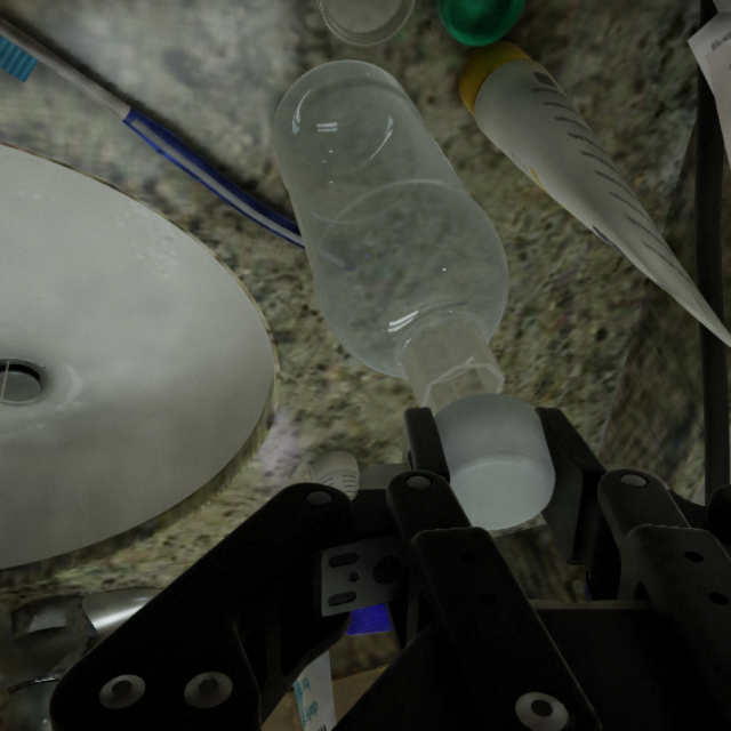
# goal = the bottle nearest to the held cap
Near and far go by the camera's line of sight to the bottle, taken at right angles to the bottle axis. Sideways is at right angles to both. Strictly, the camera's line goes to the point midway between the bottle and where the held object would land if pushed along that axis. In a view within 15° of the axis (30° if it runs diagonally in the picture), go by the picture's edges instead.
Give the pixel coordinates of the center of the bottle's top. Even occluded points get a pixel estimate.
(462, 394)
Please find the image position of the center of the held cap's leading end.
(482, 435)
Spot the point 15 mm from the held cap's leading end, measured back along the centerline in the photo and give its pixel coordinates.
(492, 482)
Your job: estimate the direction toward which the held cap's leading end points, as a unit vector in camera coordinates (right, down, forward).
[-0.02, -0.64, 0.77]
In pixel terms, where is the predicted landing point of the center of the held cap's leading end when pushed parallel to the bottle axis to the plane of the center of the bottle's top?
(463, 393)
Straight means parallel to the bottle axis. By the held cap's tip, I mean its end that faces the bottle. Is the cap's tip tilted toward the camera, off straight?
No.
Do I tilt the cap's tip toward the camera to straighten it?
Yes.
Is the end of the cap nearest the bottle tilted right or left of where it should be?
right
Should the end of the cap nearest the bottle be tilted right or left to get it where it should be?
left
